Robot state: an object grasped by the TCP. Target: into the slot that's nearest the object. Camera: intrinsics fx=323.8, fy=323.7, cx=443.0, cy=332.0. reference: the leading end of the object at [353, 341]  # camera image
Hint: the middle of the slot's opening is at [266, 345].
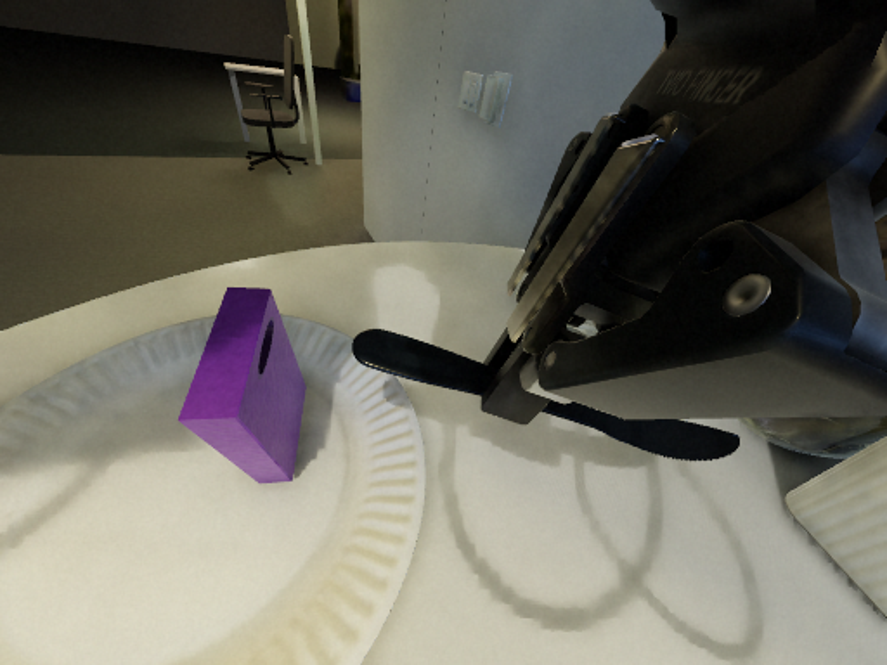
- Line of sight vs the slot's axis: 73 degrees
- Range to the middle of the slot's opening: 14.5 cm
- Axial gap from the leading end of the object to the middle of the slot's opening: 32.9 mm
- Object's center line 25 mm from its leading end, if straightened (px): [413, 341]
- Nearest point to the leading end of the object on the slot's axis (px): [353, 345]
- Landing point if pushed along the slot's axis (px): [267, 341]

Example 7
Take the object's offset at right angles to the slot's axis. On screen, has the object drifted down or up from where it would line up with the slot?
Up

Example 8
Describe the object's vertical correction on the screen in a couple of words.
Move it down

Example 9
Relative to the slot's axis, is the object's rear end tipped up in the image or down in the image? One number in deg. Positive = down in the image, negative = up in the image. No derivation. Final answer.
16

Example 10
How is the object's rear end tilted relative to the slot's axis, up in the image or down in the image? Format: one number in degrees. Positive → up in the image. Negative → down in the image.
-16

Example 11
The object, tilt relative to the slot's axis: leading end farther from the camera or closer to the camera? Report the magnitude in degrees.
6 degrees farther

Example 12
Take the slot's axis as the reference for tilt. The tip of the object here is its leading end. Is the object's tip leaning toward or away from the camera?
It's leaning away from the camera.
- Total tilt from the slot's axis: 17 degrees
